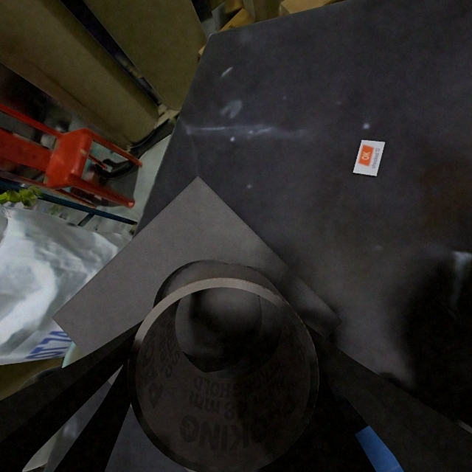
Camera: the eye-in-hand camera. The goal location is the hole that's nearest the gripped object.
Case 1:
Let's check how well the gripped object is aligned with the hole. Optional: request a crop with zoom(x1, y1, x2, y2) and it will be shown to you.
zoom(100, 190, 370, 460)
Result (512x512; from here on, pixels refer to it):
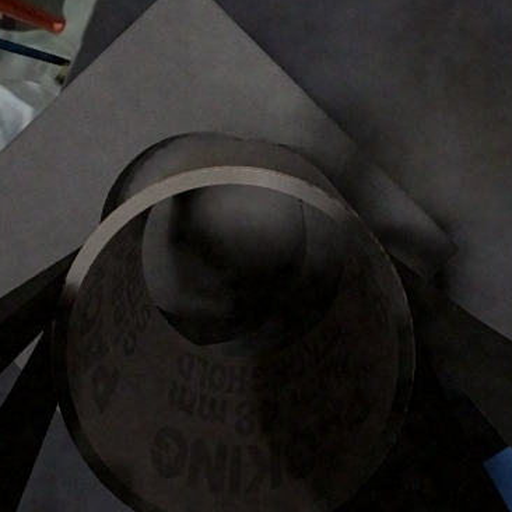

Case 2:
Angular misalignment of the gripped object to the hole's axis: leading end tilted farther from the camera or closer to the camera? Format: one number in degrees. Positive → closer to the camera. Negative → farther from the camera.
1

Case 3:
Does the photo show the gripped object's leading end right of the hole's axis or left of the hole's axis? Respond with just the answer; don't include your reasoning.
Right

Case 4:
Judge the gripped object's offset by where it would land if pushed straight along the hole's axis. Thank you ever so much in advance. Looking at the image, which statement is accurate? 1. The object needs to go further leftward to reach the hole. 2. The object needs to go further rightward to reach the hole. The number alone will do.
1
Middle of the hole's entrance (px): (202, 236)
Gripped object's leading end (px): (243, 252)
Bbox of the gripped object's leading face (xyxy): [131, 140, 355, 367]
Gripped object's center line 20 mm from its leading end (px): (239, 282)
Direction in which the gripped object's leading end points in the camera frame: [0.01, 0.04, 1.00]
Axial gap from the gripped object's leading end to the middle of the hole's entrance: 10.1 mm
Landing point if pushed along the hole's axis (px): (244, 241)
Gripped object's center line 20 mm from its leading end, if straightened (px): (239, 281)
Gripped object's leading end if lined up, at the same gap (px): (197, 247)
